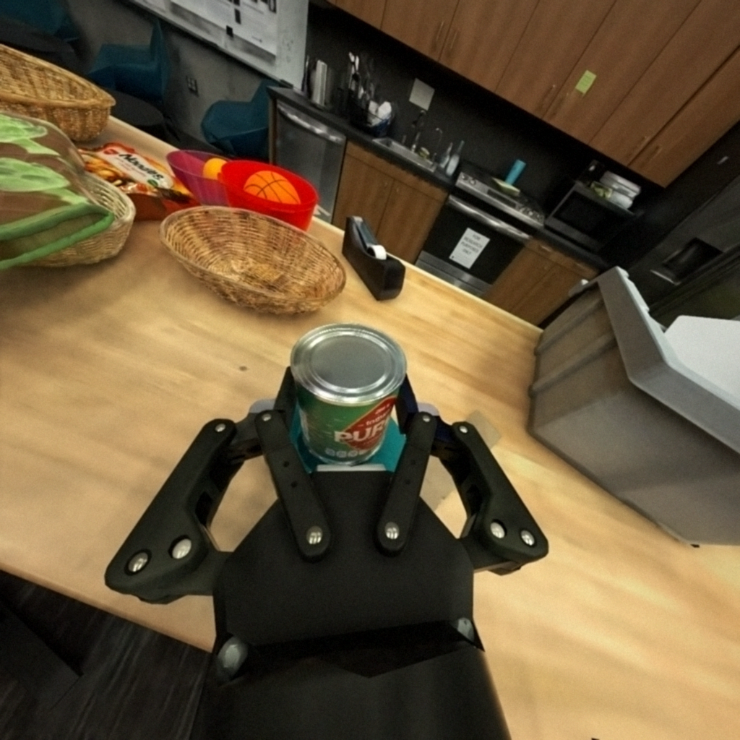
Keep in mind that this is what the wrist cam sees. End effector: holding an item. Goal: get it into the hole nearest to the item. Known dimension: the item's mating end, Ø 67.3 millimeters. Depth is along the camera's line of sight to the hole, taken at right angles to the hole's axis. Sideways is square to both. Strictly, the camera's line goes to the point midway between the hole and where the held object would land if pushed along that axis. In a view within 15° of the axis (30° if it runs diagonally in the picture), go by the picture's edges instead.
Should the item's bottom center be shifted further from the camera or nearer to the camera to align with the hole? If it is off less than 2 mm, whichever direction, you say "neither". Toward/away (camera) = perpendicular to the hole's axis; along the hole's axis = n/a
Nearer

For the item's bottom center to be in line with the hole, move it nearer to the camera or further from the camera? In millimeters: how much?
4 mm nearer

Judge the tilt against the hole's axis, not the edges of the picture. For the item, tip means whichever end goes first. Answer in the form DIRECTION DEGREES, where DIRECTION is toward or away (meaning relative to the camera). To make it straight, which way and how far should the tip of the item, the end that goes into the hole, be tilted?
away 2.5

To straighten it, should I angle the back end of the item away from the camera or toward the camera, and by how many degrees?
Toward the camera, 2.5 degrees

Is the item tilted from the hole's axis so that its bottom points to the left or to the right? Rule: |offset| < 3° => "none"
Right

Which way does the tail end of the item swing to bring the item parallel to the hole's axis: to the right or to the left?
Right

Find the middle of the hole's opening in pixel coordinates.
(338, 436)

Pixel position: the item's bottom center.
(344, 424)

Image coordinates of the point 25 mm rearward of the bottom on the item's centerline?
(346, 406)

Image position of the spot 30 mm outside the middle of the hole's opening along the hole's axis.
(346, 422)

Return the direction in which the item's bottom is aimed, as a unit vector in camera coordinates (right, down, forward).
[-0.12, 0.70, 0.71]

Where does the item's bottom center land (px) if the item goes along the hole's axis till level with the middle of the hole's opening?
(340, 432)
